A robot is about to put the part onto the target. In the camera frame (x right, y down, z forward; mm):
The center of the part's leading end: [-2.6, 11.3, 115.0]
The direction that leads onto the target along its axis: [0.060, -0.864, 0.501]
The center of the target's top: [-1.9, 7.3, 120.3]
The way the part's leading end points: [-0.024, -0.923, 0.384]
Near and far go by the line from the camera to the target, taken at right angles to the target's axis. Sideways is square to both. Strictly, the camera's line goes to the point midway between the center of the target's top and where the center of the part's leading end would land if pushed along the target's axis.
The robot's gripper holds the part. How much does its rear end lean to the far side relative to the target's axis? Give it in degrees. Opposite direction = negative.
7
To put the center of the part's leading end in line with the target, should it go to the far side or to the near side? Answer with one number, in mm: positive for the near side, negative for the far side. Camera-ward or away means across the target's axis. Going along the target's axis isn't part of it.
-2.6
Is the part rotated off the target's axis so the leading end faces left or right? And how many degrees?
Left, 5°
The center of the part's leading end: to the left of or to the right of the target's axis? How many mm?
Left, 0.4 mm
